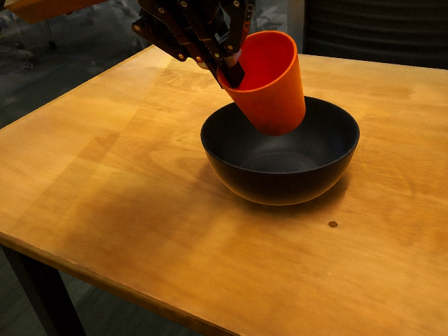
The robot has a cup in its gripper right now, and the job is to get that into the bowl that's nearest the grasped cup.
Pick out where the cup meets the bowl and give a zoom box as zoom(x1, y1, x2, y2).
zoom(160, 0, 430, 270)
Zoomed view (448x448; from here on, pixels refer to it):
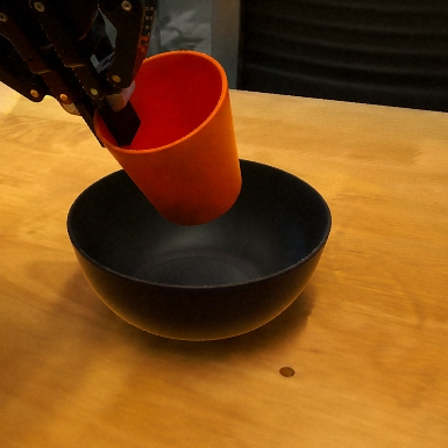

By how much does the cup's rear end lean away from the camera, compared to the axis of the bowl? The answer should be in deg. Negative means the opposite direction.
-22

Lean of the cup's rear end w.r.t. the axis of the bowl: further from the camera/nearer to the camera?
nearer

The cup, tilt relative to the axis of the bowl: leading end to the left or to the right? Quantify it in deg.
right, 16°

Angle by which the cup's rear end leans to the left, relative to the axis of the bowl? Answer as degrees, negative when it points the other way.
+16

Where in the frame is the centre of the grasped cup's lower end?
[199, 193]

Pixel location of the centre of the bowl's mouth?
[196, 211]

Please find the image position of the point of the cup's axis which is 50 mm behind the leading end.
[175, 140]

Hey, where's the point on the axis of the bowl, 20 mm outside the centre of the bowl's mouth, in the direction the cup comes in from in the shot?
[196, 184]

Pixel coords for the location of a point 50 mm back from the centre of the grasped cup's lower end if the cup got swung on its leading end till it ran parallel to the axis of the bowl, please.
[199, 119]

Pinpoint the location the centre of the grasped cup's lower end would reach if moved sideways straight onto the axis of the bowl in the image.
[196, 192]
